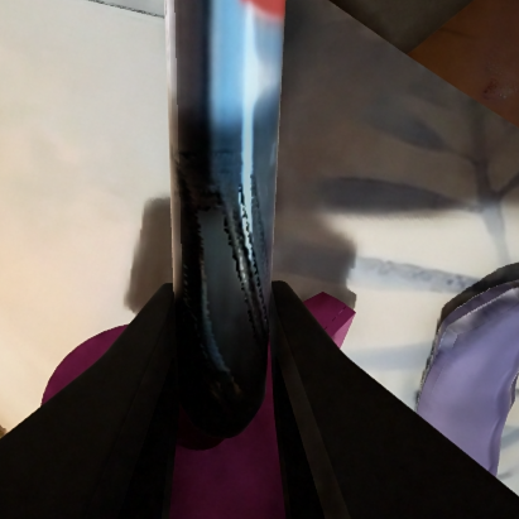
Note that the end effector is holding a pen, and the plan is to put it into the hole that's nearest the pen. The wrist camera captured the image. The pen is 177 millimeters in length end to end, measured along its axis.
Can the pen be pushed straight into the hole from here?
No. Tilt the pen's tail end 15.8° right and 3.2° closer to the camera, pivoting on its leading end. Shift the pen 5.7 mm left and 10.9 mm farther from the camera. Then slide it straight in.
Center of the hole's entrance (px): (192, 413)
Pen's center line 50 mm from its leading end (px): (218, 179)
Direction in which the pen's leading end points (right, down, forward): [0.01, 0.95, 0.32]
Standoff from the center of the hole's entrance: 13.5 mm
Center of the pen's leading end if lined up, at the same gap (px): (206, 370)
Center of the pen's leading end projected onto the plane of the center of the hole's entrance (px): (204, 459)
